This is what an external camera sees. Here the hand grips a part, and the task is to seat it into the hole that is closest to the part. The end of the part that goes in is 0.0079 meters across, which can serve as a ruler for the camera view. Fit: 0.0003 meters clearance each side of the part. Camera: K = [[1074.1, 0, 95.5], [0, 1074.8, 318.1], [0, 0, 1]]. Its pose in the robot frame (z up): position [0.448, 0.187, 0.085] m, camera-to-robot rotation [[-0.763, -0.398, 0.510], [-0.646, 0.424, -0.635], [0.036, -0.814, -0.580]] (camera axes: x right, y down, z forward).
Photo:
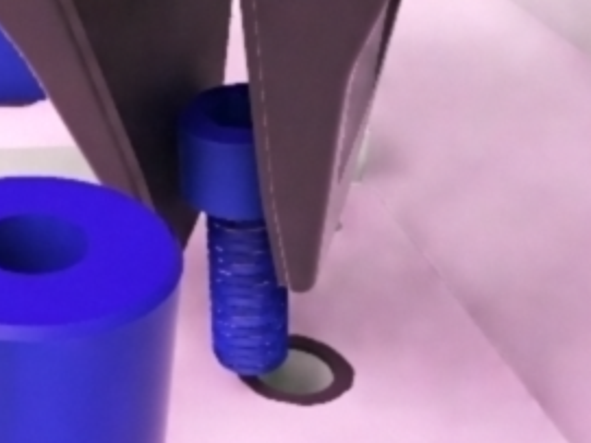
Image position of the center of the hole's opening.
(293, 368)
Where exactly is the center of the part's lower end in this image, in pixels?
(250, 350)
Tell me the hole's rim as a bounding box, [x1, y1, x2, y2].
[252, 343, 333, 394]
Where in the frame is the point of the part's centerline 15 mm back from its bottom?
(247, 230)
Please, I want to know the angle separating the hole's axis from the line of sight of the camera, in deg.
53
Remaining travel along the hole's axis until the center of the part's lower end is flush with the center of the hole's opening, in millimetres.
2 mm
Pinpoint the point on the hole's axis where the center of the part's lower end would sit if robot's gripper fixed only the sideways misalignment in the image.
(296, 350)
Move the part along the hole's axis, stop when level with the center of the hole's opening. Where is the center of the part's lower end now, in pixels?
(247, 368)
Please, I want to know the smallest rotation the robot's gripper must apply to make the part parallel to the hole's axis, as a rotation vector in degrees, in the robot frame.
[7, -5, 0]
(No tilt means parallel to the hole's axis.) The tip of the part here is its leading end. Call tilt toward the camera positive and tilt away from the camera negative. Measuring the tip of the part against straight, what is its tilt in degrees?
-4°
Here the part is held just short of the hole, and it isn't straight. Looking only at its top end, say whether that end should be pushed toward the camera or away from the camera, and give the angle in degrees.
Away from the camera, 4°
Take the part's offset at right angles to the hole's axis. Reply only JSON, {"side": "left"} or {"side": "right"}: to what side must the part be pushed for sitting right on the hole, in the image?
{"side": "right"}
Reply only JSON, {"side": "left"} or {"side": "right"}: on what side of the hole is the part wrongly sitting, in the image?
{"side": "left"}
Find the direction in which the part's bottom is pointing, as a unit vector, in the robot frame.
[-0.09, -0.11, -0.99]
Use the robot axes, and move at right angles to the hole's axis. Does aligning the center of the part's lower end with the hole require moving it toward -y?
Yes
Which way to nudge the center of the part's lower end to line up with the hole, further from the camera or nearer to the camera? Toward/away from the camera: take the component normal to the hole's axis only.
Further
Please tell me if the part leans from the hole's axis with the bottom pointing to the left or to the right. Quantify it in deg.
7° right
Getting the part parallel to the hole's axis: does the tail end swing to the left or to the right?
Right
